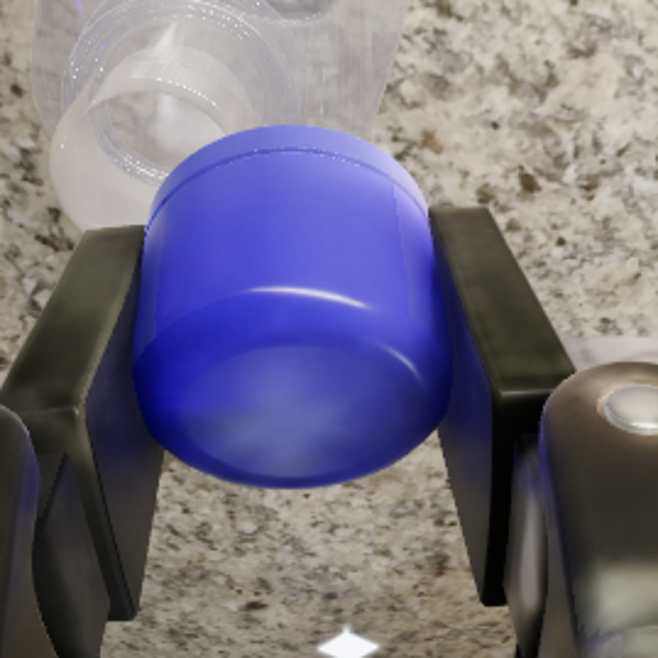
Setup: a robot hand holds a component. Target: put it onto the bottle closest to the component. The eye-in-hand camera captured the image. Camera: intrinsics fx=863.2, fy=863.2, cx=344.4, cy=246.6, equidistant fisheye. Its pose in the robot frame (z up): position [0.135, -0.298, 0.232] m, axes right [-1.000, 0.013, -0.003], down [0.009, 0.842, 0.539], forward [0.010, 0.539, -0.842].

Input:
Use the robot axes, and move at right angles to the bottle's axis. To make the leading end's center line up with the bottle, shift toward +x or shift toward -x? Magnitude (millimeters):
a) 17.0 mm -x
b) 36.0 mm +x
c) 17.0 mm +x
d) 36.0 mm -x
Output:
c
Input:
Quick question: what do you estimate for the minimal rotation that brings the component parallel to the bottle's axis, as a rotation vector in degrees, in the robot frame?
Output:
[10, 4, 0]
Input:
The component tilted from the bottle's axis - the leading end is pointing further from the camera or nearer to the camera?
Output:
nearer
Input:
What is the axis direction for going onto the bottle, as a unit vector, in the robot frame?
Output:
[0.00, 0.00, -1.00]
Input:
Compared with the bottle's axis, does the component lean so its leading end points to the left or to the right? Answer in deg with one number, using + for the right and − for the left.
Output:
-7
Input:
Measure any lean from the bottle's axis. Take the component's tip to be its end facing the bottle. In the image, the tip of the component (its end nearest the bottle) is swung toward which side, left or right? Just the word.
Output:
left
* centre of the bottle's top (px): (149, 176)
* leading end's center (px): (288, 240)
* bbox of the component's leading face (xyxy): [147, 122, 430, 335]
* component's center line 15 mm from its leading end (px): (291, 346)
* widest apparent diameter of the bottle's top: 211 px
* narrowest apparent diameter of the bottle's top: 182 px
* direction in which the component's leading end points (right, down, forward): [-0.06, -0.68, 0.73]
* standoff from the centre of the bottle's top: 10.5 mm
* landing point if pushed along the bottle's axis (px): (293, 193)
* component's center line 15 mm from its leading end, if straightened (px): (279, 326)
